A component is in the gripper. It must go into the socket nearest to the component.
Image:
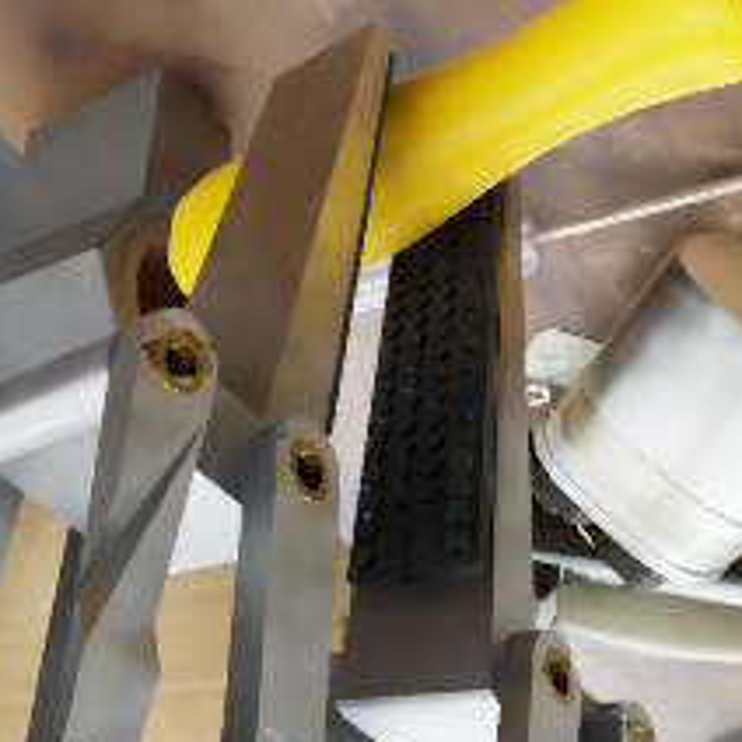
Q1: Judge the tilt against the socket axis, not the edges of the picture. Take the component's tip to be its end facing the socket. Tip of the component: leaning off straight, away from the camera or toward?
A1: Away
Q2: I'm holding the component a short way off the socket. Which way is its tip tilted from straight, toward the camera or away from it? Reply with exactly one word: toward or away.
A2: away
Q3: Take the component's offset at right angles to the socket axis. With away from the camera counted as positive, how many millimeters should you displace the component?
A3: 8.2 mm
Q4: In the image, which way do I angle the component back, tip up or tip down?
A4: Tip up
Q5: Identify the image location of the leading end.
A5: (195, 269)
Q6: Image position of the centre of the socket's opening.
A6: (186, 314)
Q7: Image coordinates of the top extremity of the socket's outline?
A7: (161, 238)
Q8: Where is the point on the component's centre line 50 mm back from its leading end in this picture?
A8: (409, 152)
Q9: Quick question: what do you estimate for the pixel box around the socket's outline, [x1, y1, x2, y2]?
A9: [137, 238, 230, 393]
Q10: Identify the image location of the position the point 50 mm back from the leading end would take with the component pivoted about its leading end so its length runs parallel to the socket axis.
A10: (437, 185)
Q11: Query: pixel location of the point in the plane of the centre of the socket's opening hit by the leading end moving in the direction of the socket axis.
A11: (152, 283)
